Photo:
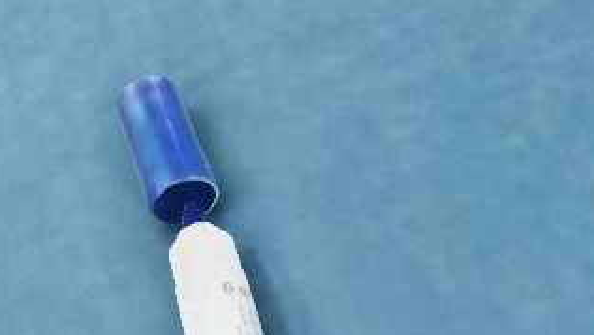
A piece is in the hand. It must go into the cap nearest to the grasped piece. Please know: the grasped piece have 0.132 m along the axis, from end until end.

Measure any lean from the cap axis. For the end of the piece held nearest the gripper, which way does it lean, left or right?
left

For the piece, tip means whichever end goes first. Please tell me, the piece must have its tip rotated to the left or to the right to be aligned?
To the left.

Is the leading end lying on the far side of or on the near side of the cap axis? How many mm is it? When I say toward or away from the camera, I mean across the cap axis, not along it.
0 mm

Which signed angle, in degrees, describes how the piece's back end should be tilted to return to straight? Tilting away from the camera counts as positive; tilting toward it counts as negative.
+3°

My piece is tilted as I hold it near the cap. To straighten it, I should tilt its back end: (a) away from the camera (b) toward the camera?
a
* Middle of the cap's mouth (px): x=184, y=202
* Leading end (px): x=189, y=204
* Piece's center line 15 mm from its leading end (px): x=204, y=262
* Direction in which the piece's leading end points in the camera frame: [-0.21, -0.85, 0.49]
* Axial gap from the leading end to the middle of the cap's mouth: 1 mm
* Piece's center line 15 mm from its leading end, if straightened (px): x=211, y=263
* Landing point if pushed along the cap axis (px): x=188, y=201
